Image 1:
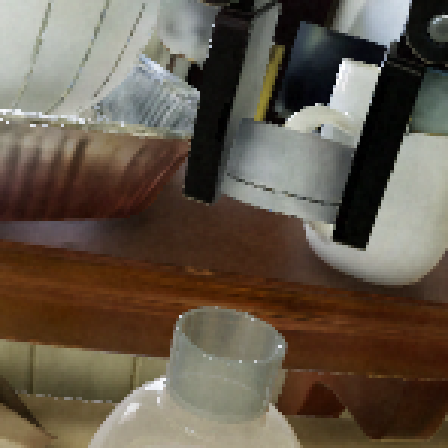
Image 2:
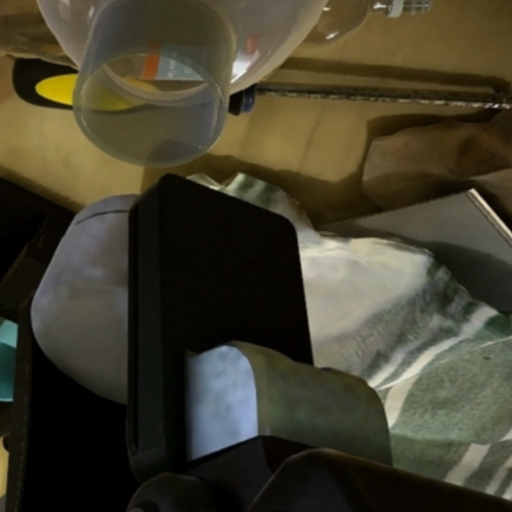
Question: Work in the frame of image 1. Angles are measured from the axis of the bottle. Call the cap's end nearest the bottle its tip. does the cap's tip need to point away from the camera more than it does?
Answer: yes

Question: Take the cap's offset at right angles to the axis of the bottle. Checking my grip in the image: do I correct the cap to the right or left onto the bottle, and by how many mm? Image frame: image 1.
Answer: Left, 3.5 mm

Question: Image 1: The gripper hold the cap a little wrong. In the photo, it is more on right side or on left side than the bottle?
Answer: Right side

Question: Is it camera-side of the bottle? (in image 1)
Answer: Yes.

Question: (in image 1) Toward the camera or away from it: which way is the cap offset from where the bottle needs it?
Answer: Toward

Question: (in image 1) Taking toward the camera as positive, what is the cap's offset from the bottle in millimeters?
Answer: 4.4 mm
